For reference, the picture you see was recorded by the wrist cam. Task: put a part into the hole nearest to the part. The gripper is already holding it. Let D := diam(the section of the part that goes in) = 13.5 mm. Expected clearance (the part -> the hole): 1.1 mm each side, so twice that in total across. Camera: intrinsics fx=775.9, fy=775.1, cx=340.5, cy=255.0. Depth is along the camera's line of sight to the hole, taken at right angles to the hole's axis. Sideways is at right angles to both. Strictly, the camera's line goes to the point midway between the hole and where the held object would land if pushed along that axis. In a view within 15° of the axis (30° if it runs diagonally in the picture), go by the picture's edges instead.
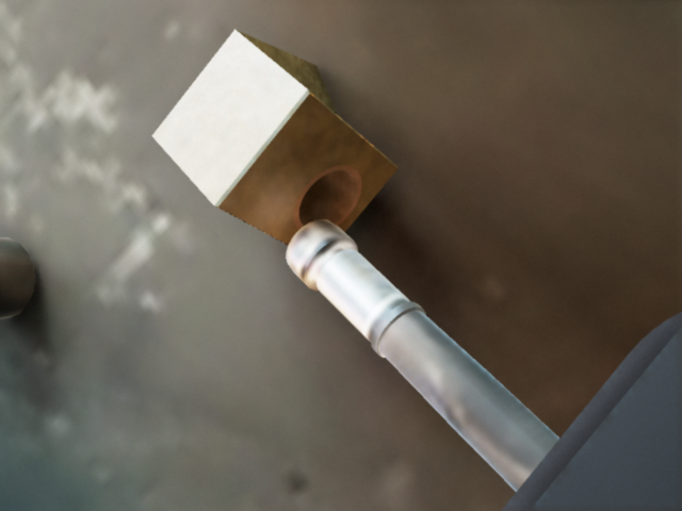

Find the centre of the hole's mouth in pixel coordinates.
[328, 201]
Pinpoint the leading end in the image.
[308, 242]
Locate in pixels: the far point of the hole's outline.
[343, 216]
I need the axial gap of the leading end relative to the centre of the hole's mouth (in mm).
7 mm
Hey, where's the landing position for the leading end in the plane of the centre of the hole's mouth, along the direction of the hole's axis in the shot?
[291, 224]
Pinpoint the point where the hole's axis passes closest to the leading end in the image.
[346, 218]
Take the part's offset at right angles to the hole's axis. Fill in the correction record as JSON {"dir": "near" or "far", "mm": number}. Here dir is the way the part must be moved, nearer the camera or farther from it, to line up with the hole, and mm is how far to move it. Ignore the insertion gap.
{"dir": "far", "mm": 4}
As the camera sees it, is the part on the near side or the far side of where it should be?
the near side
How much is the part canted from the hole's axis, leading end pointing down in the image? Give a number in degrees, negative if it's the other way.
1
